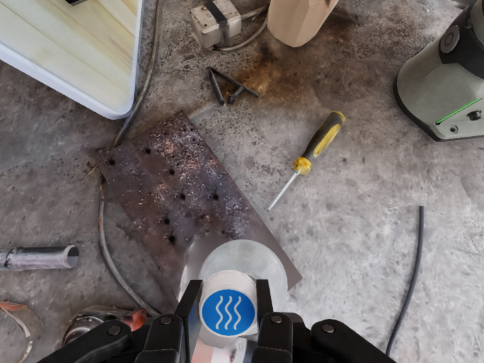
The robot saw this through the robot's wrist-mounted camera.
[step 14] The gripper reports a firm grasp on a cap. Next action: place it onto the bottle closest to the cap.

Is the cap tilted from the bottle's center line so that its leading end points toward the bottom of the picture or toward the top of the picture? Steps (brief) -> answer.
Leading end at (229, 296)
10 mm back along its center line: (228, 307)
If it were straight, that would be at (229, 298)
The difference has a component of 9.4 px toward the bottom of the picture
At about 2.09 px/mm, that's 9.4 / 2.09 = 4.5 mm
Its tail end leans asin(4.5 / 10) = 27° that way, so its leading end points toward the top of the picture
=> Up
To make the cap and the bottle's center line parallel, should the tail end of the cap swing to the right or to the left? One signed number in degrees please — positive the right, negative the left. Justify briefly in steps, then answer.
Leading end at (229, 296)
10 mm back along its center line: (228, 307)
If it were straight, that would be at (229, 298)
The difference has a component of 0.8 px to the left
At about 1.94 px/mm, that's 0.8 / 1.94 = 0.4 mm
Its tail end leans asin(0.4 / 10) = 2° that way, so its leading end points to the right
=> 2
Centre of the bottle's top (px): (246, 295)
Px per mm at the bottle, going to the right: 1.7
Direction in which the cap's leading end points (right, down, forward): [0.02, -0.21, 0.98]
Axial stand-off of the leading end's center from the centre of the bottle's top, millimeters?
Unclear when looking along the axis: about 6 to 25 mm. A look from the side would settle it.
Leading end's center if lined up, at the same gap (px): (246, 297)
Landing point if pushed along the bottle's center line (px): (230, 293)
